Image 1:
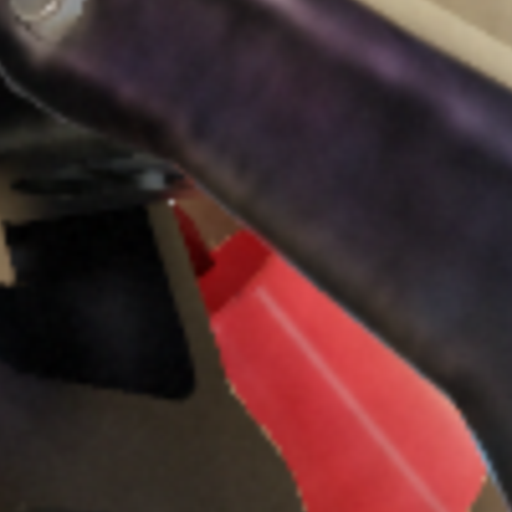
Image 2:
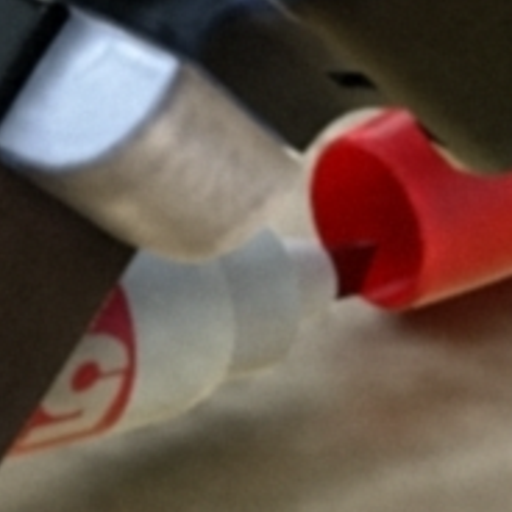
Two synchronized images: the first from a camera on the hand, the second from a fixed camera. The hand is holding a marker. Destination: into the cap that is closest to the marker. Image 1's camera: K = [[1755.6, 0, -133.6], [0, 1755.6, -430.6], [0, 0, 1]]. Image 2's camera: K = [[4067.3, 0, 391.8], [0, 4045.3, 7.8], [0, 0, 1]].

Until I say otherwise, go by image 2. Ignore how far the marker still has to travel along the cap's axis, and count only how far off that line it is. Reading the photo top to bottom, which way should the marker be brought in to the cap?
Toward the top

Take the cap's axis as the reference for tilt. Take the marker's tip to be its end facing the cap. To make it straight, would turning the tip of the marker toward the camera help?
Yes

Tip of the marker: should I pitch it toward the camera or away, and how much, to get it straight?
Toward, 4.4°

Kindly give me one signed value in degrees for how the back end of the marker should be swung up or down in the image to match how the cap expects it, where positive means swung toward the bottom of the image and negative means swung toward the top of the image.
+8.6°
